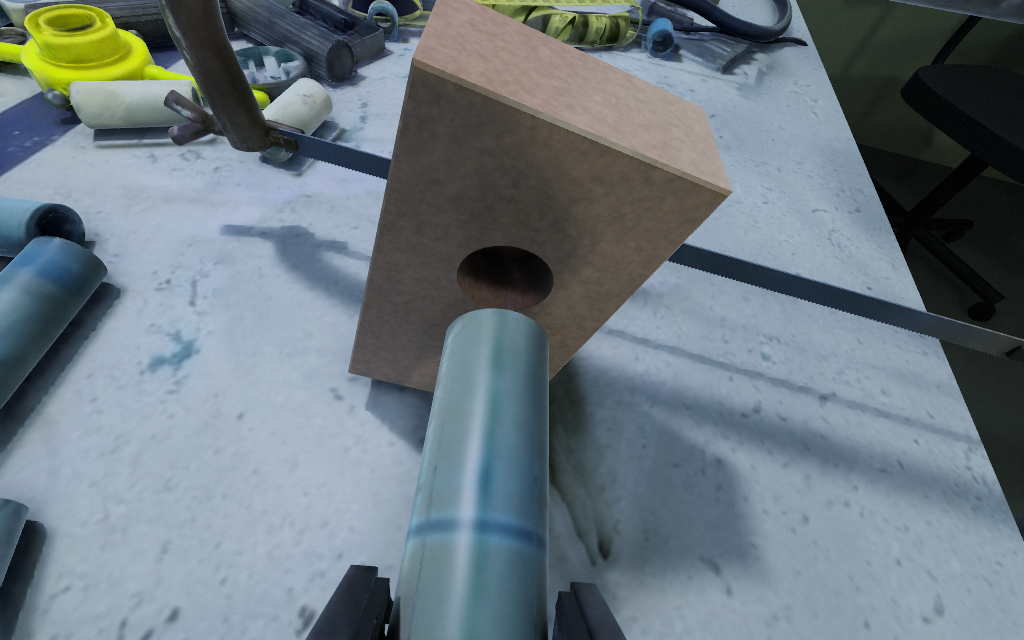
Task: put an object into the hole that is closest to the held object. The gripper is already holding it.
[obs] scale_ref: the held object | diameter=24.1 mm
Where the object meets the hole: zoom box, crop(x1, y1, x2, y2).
crop(160, 30, 770, 640)
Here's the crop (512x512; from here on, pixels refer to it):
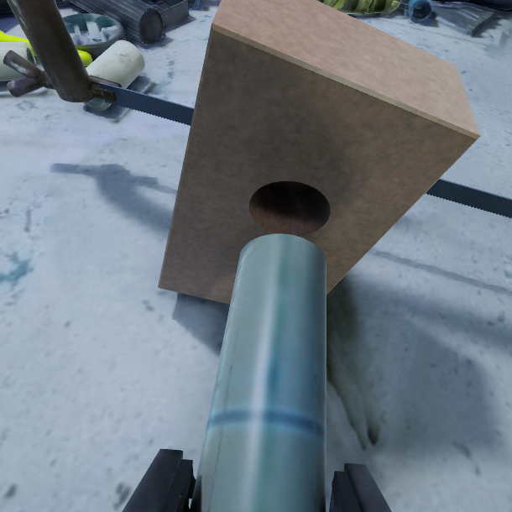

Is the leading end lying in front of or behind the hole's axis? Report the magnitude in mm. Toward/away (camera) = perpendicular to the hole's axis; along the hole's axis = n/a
0 mm

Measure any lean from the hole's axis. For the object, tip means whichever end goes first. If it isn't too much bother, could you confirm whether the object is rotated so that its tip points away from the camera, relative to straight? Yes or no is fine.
Yes

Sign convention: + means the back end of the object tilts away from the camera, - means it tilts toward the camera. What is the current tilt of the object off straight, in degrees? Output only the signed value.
-5

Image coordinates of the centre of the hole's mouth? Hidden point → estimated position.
(289, 210)

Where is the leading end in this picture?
(283, 262)

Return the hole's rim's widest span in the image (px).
82 px

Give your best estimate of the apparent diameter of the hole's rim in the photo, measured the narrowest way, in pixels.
54 px

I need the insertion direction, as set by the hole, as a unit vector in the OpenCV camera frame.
[0.06, -0.80, 0.60]

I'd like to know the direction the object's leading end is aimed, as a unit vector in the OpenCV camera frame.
[0.06, -0.75, 0.66]
